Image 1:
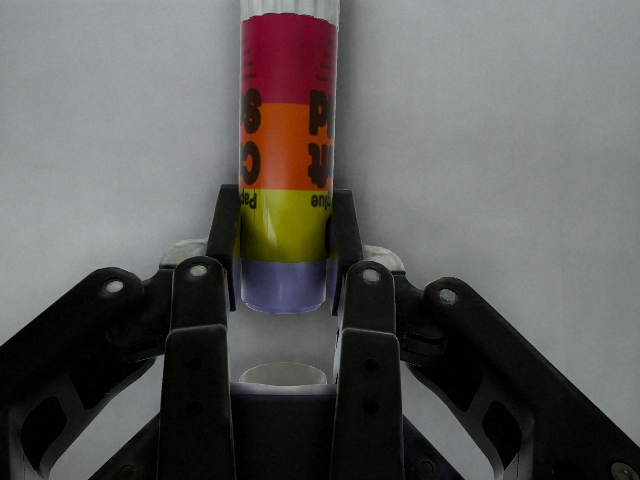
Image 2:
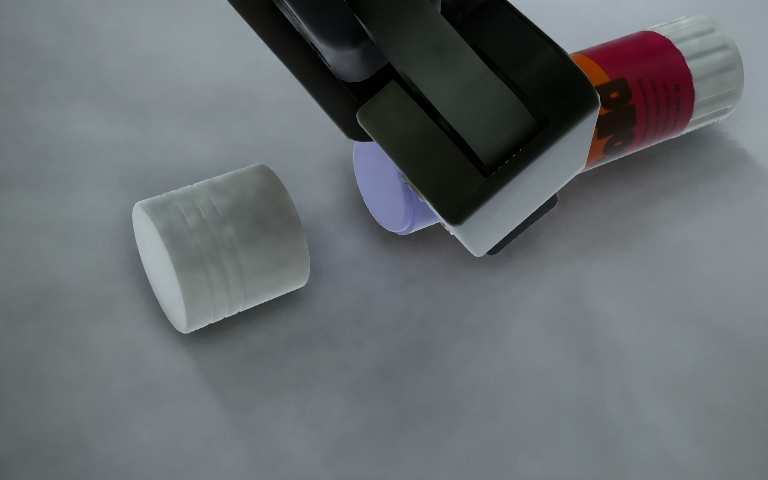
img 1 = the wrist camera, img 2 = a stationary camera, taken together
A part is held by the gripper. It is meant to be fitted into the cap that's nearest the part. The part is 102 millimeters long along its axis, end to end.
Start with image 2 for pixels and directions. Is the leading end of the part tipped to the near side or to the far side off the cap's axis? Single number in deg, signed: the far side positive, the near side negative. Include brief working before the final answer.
Leading end at [377, 183]
50 mm back along its center line: [550, 121]
If it were straight, that would be at [548, 121]
The difference has a component of 1.7 px to the near side
At about 2.34 px/mm, that's 1.7 / 2.34 = 0.7 mm
Its back end leans asin(0.7 / 50) = 1° that way, so its leading end points to the far side
Answer: 1
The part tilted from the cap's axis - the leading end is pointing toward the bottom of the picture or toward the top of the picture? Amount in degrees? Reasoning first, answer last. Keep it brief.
Leading end at [377, 183]
50 mm back along its center line: [550, 121]
If it were straight, that would be at [548, 121]
The difference has a component of 1.0 px toward the bottom of the picture
At about 4.01 px/mm, that's 1.0 / 4.01 = 0.2 mm
Its back end leans asin(0.2 / 50) = 0° that way
Answer: 0 degrees
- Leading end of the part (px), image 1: [283, 304]
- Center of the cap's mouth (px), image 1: [283, 378]
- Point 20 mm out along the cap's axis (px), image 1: [283, 319]
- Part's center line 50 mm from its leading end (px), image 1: [286, 146]
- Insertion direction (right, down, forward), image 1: [-0.02, 0.99, 0.11]
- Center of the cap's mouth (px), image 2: [278, 225]
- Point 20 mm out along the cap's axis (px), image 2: [356, 197]
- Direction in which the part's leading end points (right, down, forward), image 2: [-0.86, 0.33, -0.40]
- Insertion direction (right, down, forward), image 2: [-0.85, 0.33, -0.41]
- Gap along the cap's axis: 25.6 mm
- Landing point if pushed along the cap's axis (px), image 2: [278, 218]
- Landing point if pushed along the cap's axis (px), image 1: [282, 380]
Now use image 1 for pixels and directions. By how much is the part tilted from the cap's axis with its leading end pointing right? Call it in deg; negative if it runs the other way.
-1
